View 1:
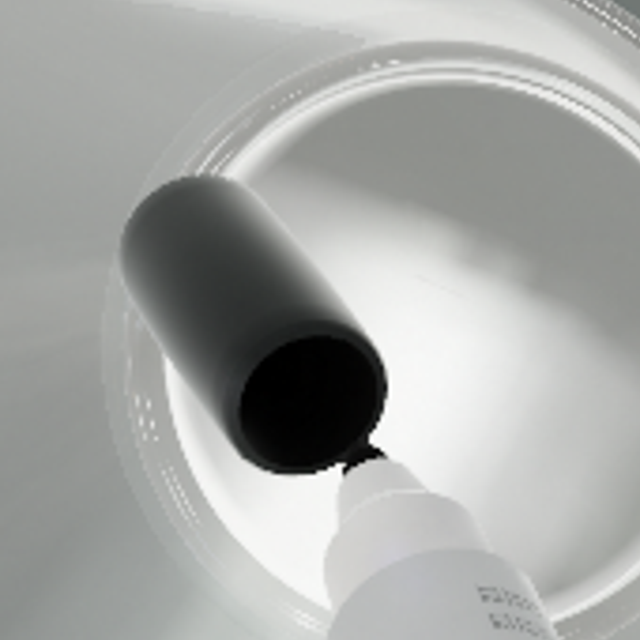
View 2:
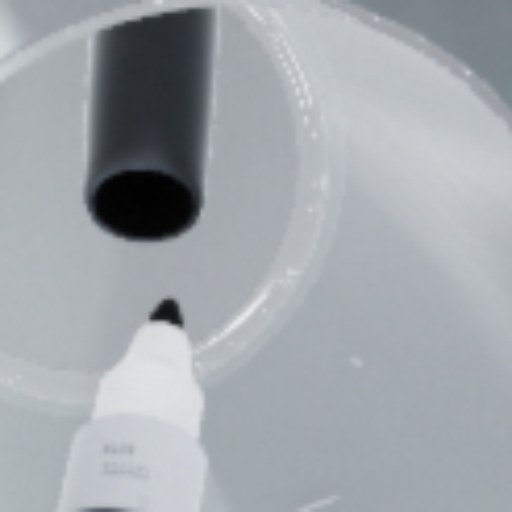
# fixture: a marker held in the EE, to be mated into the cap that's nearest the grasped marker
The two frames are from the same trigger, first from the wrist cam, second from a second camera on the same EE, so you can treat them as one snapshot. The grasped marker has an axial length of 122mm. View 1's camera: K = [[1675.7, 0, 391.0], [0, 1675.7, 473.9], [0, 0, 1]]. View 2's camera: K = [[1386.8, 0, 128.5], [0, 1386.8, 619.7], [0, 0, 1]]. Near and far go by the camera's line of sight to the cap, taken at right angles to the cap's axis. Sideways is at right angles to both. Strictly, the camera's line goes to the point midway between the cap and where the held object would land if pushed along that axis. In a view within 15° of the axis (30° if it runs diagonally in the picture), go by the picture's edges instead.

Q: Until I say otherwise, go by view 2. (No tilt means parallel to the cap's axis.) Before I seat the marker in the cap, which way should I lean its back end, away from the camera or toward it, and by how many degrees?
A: Away from the camera, by 6 degrees.

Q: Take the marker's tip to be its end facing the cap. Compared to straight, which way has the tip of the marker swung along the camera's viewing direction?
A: Away from the camera

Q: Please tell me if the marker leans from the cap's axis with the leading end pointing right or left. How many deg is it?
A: right, 6°

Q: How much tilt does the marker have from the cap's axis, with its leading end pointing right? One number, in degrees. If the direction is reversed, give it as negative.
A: 6

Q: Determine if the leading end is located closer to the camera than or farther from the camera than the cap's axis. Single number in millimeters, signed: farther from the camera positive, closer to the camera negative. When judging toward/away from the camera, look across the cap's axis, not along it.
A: -2.4

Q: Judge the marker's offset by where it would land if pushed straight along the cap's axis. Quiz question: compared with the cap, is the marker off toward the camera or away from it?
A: Toward it
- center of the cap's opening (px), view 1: (309, 403)
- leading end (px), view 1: (358, 446)
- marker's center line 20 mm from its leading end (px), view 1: (419, 599)
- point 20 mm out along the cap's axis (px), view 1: (389, 511)
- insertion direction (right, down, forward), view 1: [-0.36, -0.48, 0.80]
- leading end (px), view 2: (170, 301)
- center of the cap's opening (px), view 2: (143, 204)
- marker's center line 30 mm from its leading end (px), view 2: (131, 496)
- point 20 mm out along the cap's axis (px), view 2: (135, 332)
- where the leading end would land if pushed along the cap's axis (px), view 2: (175, 194)
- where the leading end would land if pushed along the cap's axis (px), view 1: (293, 360)

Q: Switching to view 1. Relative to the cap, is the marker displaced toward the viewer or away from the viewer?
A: Toward the viewer

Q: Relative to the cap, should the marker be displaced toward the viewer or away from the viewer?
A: Away from the viewer

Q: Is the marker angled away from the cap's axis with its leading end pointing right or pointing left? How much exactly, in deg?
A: right, 9°

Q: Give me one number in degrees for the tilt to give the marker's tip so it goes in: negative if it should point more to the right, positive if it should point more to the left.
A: +9°
